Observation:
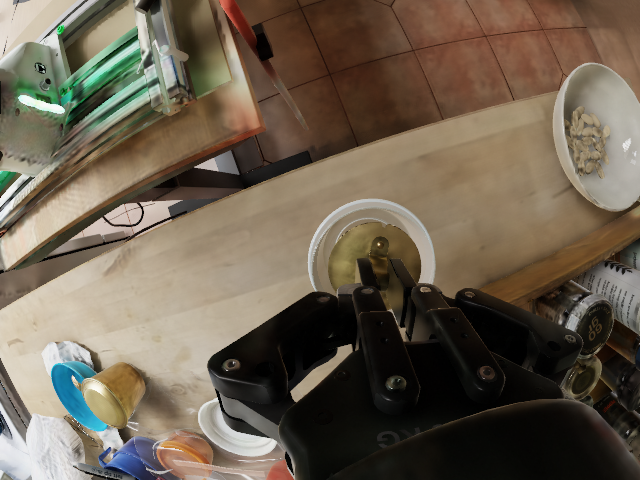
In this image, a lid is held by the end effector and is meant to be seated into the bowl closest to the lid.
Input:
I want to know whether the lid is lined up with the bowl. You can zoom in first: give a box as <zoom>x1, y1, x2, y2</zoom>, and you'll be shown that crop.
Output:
<zoom>280, 150, 500, 370</zoom>
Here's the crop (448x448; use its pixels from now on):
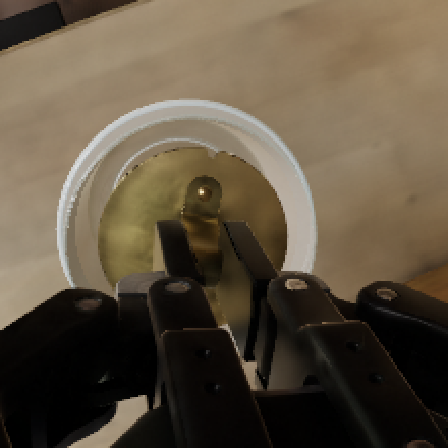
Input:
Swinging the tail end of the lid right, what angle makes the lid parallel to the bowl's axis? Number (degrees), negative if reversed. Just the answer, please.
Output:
1
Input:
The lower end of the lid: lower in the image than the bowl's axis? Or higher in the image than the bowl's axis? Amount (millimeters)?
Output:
higher, 4.4 mm
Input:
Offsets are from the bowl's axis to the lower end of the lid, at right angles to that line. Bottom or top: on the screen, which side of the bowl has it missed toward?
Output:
top
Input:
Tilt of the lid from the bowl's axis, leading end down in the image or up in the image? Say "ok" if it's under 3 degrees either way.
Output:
ok
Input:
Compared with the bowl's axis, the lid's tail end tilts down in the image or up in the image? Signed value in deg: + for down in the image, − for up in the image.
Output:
1
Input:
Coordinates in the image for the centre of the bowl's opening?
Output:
[192, 245]
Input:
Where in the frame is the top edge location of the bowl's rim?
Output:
[195, 118]
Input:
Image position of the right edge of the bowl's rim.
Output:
[313, 245]
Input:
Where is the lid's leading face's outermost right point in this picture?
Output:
[286, 242]
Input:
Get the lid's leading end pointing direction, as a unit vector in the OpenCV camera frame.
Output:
[0.11, -0.18, 0.98]
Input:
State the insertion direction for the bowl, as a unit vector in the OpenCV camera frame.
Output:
[0.09, -0.15, 0.98]
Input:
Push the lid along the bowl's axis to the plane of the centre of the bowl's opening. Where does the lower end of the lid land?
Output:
[190, 232]
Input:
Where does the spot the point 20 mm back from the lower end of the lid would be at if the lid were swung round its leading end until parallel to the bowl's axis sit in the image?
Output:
[199, 258]
